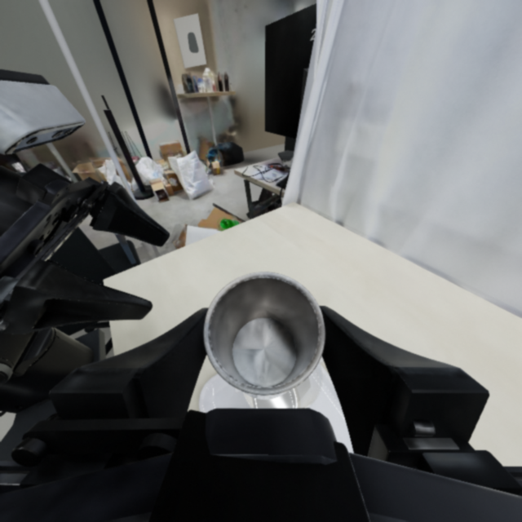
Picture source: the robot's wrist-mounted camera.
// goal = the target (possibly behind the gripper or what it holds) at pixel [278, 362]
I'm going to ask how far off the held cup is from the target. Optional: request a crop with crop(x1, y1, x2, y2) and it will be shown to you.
crop(160, 280, 390, 510)
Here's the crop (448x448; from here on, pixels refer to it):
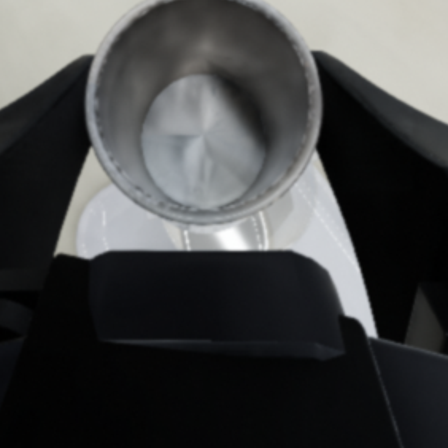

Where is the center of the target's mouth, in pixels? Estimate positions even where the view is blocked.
[230, 161]

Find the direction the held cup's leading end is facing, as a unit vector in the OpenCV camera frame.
[0.02, 0.62, 0.79]

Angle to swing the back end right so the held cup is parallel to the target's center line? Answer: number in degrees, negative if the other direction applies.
-1

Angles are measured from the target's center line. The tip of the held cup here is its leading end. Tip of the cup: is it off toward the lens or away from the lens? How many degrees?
Away from the lens, 8°

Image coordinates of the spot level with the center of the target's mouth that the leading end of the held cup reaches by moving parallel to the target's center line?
[204, 149]

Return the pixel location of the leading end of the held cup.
[203, 141]

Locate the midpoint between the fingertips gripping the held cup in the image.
[202, 78]

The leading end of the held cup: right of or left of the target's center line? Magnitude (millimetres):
left, 12.9 mm

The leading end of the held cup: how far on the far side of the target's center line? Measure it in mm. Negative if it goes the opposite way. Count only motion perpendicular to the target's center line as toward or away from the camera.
4.2

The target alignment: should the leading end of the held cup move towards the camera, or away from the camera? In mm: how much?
towards, 4.2 mm

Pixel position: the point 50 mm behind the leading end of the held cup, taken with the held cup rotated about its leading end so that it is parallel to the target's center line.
[202, 91]

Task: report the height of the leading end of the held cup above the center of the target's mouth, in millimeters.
10.9 mm

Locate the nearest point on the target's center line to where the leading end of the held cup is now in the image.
[231, 153]

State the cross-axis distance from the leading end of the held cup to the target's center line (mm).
13.6 mm
